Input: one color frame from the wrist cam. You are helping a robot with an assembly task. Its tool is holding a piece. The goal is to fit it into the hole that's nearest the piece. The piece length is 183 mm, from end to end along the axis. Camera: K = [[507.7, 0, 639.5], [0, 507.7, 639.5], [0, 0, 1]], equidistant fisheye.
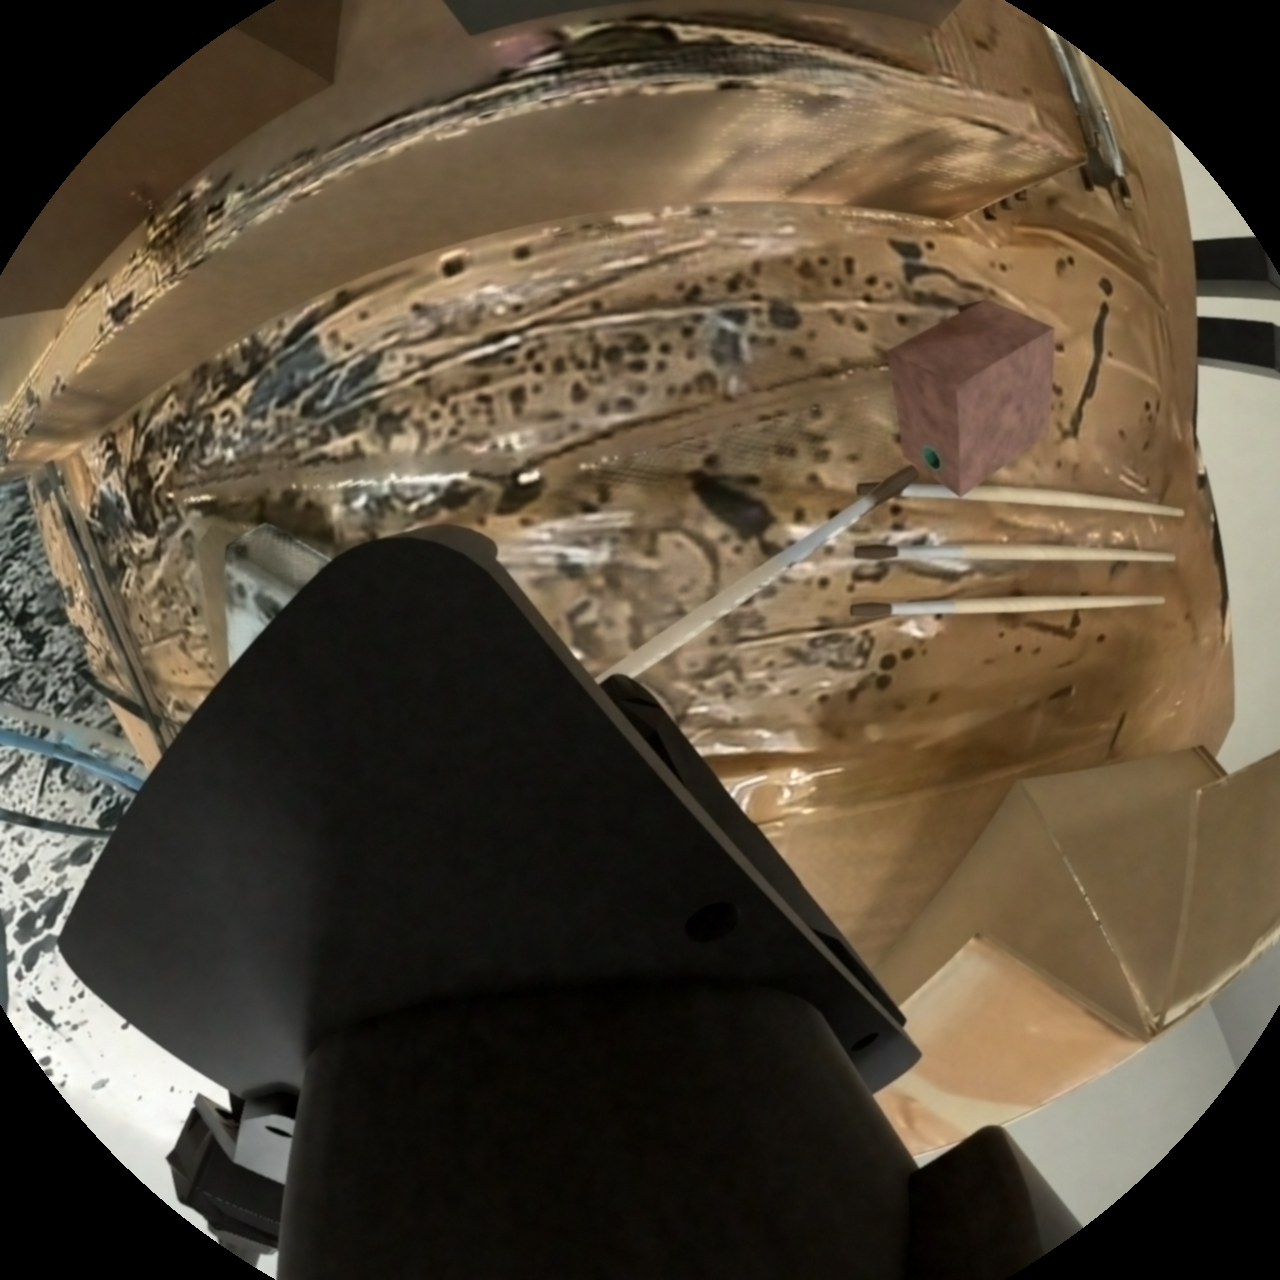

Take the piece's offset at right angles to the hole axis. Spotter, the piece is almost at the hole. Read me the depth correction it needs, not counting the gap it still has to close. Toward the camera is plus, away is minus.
-9 mm
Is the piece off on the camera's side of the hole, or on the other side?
the camera's side
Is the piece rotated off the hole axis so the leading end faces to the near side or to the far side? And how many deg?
0 deg
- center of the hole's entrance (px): (931, 458)
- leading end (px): (913, 471)
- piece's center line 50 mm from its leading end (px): (765, 574)
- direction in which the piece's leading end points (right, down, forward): [0.82, -0.56, -0.12]
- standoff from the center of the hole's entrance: 13 mm
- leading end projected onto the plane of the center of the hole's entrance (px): (945, 450)
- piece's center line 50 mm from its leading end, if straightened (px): (763, 571)
